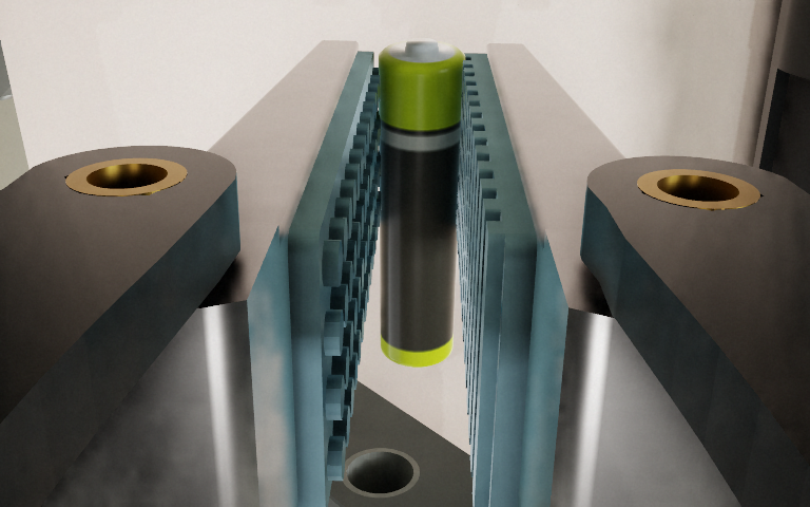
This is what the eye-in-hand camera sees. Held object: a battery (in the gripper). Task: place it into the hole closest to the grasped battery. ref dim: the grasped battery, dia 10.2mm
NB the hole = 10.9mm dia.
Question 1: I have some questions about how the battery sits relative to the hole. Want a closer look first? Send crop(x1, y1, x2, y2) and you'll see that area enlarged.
crop(150, 27, 630, 507)
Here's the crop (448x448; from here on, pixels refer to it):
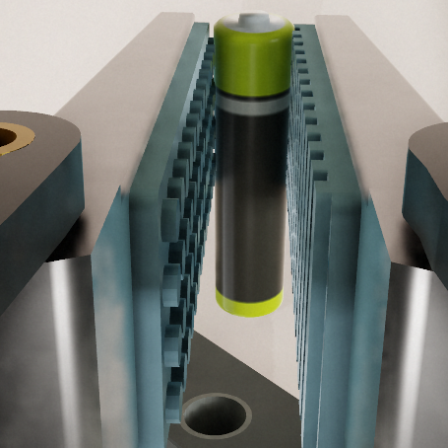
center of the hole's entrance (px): (215, 415)
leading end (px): (249, 299)
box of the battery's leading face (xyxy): [215, 280, 282, 320]
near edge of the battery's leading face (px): (249, 320)
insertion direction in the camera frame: [0.00, 0.91, 0.41]
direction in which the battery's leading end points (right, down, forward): [-0.01, 0.86, 0.51]
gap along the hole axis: 28.7 mm
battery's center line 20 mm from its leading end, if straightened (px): (250, 177)
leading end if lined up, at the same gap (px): (213, 270)

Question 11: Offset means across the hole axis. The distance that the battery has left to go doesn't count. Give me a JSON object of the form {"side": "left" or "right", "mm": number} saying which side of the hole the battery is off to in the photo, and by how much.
{"side": "right", "mm": 5.6}

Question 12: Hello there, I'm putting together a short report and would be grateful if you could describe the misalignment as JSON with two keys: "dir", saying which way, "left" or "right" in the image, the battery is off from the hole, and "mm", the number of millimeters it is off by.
{"dir": "right", "mm": 5.6}

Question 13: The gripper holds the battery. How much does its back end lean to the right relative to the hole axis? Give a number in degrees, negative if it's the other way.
0.3

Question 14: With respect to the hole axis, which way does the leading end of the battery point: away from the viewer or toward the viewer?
away

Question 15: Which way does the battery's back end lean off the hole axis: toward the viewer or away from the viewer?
toward

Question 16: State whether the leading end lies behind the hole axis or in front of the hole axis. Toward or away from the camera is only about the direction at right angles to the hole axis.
in front

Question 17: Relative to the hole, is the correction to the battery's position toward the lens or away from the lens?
Away from the lens
